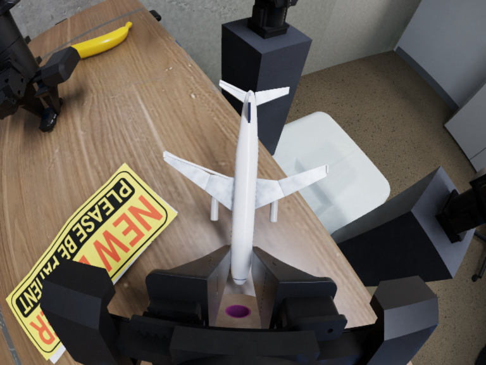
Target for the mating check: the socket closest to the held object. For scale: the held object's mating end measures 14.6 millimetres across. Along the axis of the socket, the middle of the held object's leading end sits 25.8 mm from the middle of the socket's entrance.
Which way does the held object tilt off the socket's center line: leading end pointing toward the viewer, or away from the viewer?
toward

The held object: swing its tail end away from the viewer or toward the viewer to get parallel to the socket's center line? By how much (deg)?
toward, 3 degrees

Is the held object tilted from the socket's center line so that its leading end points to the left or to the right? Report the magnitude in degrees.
right, 1 degree

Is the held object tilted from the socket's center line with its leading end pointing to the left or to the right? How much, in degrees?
right, 1 degree
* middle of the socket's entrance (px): [238, 311]
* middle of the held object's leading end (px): [239, 284]
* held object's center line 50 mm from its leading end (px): [242, 218]
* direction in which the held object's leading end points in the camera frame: [-0.05, 1.00, -0.03]
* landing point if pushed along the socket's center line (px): [237, 313]
